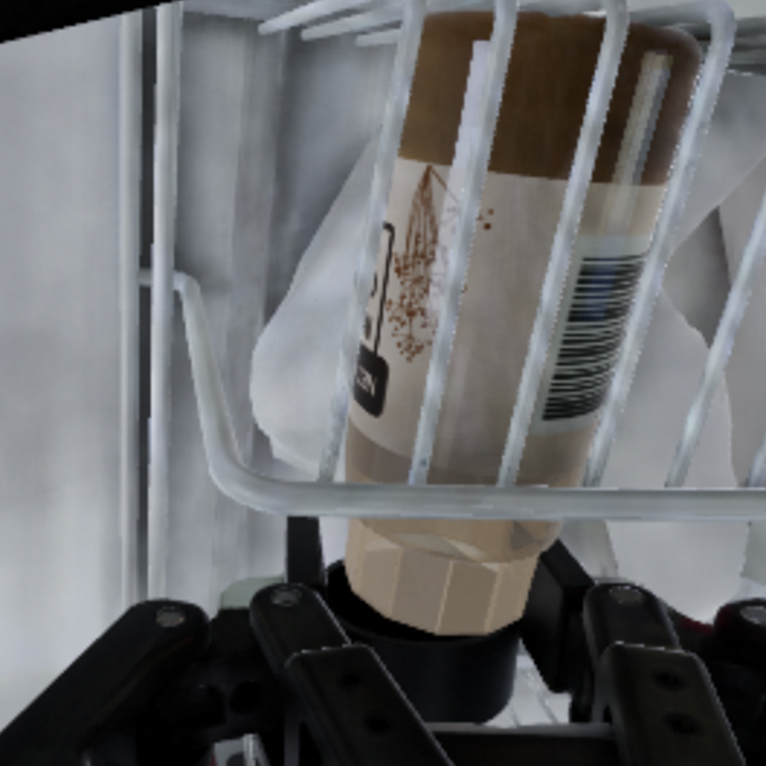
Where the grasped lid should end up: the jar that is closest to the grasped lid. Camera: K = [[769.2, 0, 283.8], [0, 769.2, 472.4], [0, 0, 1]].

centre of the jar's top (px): (434, 578)
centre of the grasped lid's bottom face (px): (415, 591)
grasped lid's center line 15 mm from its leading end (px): (411, 653)
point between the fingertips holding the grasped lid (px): (406, 547)
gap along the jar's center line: 4.1 mm
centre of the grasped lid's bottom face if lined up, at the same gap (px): (430, 594)
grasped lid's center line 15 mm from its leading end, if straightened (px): (403, 647)
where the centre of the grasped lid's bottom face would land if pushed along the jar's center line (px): (418, 575)

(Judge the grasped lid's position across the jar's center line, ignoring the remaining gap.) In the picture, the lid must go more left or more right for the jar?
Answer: More right

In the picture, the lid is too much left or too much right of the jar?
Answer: Too much left

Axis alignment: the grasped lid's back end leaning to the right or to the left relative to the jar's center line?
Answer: right

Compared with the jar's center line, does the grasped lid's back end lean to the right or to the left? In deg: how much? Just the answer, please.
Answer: 8° right

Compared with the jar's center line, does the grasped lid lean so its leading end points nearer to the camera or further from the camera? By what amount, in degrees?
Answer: 6° further
